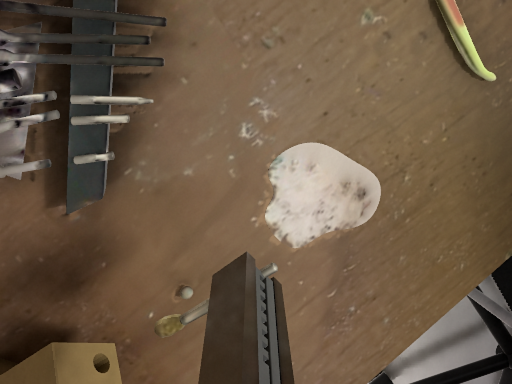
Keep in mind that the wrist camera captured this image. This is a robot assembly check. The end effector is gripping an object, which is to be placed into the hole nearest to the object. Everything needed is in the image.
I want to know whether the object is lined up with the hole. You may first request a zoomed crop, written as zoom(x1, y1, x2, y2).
zoom(90, 184, 290, 384)
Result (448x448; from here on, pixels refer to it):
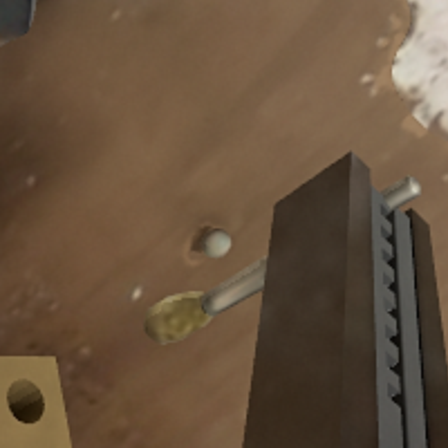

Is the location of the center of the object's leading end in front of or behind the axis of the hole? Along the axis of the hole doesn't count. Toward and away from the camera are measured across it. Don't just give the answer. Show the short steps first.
Leading end at (151, 331), hole at (25, 401)
Gap along the axis ≈ 27.7 mm
Pushed straight in, it lands at (19, 407)
Its miss has a component of 8.6 px toward the viewer
Scale that way ≈ 5.46 px/mm
Offset = 8.6 / 5.46 = 1.6 mm
So: in front

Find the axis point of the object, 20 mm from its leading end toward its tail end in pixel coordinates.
(258, 268)

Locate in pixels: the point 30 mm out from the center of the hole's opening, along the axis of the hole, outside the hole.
(168, 319)

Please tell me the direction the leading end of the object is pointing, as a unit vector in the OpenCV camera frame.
[-0.76, 0.51, 0.41]

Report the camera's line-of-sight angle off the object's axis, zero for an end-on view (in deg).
50°
